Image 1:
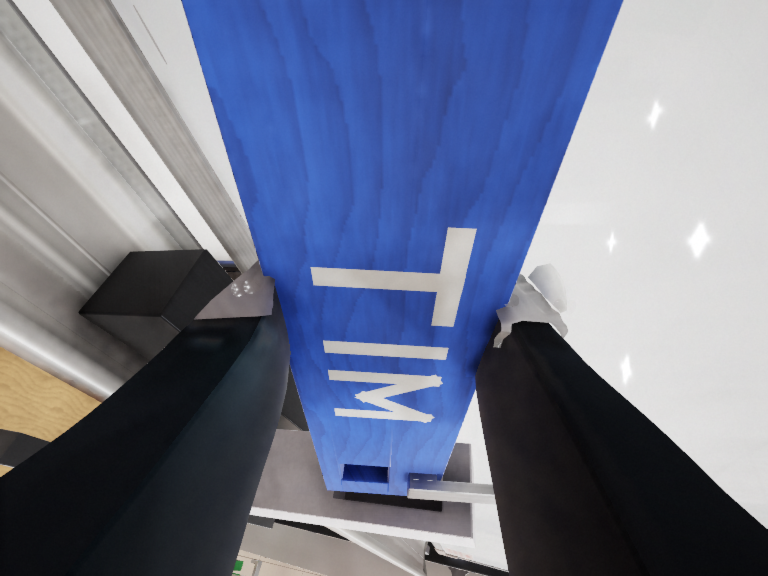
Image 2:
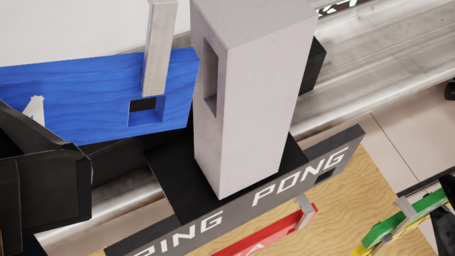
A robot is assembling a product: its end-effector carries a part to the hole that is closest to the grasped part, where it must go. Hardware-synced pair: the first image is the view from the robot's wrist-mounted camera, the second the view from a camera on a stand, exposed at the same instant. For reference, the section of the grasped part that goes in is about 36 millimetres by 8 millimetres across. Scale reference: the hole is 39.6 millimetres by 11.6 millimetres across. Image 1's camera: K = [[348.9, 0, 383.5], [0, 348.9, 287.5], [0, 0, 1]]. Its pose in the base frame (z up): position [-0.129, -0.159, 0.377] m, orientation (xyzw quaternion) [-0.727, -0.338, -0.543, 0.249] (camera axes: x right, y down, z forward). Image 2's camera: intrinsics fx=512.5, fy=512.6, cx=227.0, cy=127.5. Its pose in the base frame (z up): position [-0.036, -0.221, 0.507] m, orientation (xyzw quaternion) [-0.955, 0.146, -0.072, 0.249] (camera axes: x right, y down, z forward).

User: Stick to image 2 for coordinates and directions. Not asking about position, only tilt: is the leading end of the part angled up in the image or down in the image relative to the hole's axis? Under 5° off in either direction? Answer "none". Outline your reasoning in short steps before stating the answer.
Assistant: Leading end at [189, 89]
50 mm back along its center line: [54, 108]
If it were straight, that would be at [63, 140]
The difference has a component of 32.8 px up in the image
At about 2.87 px/mm, that's 32.8 / 2.87 = 11.4 mm
Its back end leans asin(11.4 / 50) = 13° that way, so its leading end points down in the image
So: Down

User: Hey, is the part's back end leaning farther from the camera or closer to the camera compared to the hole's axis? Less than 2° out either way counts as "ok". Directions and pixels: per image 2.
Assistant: Closer

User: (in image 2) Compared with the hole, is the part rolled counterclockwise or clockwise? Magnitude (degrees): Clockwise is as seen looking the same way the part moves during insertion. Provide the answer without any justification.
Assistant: 5° counterclockwise
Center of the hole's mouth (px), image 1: [387, 486]
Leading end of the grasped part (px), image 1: [381, 481]
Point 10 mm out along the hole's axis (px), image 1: [381, 479]
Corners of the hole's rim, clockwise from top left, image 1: [339, 463], [443, 473], [442, 512], [332, 498]
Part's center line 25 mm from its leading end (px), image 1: [382, 452]
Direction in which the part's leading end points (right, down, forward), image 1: [-0.02, 0.72, 0.69]
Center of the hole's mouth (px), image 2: [210, 80]
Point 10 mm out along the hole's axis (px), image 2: [187, 89]
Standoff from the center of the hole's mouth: 9.2 mm
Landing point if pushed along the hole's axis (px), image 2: [210, 80]
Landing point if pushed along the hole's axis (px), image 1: [386, 486]

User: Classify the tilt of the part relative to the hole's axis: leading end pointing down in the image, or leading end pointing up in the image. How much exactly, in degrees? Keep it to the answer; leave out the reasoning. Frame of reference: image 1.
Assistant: 6° down

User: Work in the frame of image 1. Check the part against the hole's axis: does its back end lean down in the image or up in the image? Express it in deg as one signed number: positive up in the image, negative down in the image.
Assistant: +6
